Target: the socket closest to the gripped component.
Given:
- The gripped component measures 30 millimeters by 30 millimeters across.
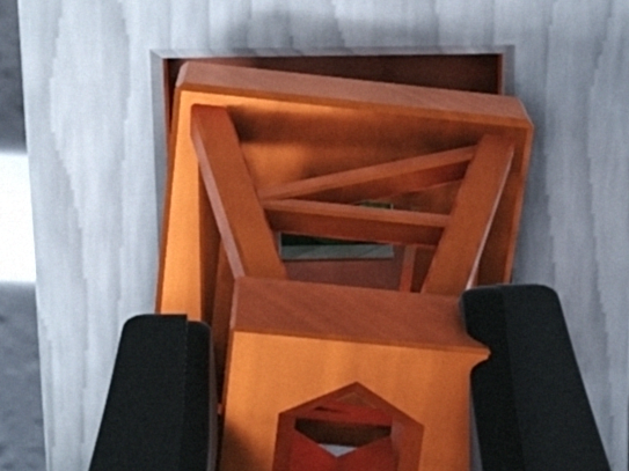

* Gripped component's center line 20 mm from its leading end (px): [339, 327]
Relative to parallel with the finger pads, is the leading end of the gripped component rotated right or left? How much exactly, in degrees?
0 degrees
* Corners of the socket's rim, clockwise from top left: [155, 54], [509, 50], [506, 379], [169, 386]
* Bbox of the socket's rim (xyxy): [155, 50, 509, 386]
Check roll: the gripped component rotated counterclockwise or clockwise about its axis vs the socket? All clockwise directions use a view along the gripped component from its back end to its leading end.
Clockwise
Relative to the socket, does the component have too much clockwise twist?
Yes.
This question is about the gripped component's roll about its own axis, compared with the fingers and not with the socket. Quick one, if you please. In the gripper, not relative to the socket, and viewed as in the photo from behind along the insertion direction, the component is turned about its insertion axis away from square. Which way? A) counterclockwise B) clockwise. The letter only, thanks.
B
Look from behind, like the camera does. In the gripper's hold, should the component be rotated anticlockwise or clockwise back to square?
It should be rotated anticlockwise by 7 degrees.
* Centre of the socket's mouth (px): [335, 221]
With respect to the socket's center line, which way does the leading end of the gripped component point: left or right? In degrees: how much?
1 degree left
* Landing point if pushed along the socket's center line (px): [334, 222]
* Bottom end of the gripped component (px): [334, 237]
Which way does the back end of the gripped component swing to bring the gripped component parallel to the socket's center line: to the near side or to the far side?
Near side
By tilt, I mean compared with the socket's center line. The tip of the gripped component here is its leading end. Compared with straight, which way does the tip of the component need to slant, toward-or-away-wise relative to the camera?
Away from the camera
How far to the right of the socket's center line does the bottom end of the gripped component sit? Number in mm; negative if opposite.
-0.2
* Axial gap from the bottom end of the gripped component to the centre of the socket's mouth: 4.5 mm
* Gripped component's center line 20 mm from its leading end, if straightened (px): [334, 313]
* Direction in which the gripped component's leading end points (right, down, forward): [-0.06, -0.29, 0.95]
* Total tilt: 4 degrees
